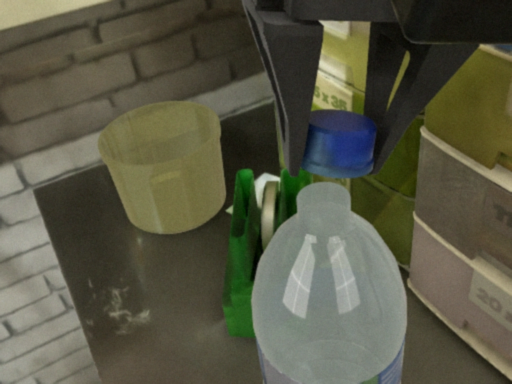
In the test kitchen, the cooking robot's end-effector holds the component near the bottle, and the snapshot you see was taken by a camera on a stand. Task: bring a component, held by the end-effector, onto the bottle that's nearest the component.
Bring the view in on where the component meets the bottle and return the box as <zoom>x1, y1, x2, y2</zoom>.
<zoom>270, 100, 440, 270</zoom>
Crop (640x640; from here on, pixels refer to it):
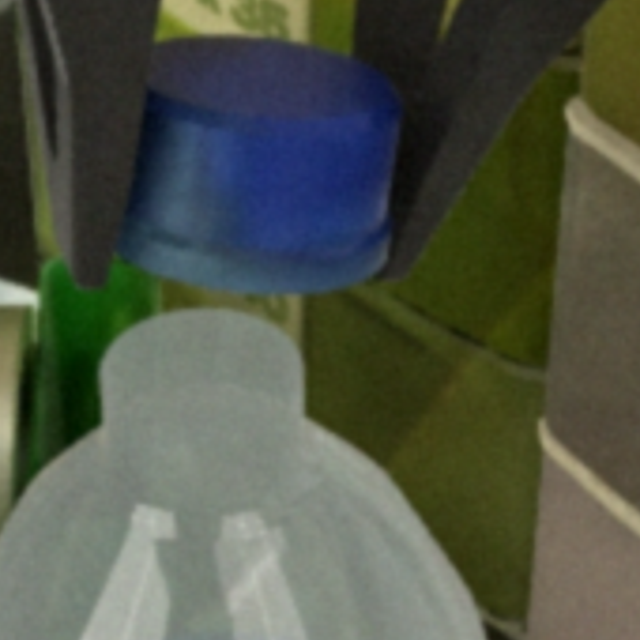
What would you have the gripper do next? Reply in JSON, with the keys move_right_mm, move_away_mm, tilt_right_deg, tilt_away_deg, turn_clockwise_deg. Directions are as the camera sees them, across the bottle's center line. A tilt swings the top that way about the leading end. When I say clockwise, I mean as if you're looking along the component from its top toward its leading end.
{"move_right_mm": -5.3, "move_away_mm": 2.8, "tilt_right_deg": -9, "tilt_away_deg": -13, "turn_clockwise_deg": 0}
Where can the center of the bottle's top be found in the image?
[200, 369]
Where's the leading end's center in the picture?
[238, 233]
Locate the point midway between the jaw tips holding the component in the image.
[228, 265]
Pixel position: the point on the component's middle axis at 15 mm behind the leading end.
[254, 115]
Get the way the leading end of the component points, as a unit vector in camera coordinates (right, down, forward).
[-0.06, 0.90, 0.44]
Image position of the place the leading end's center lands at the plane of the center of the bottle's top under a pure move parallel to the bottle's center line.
[243, 381]
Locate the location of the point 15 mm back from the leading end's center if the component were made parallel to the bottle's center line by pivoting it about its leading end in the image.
[235, 127]
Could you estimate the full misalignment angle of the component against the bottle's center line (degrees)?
15
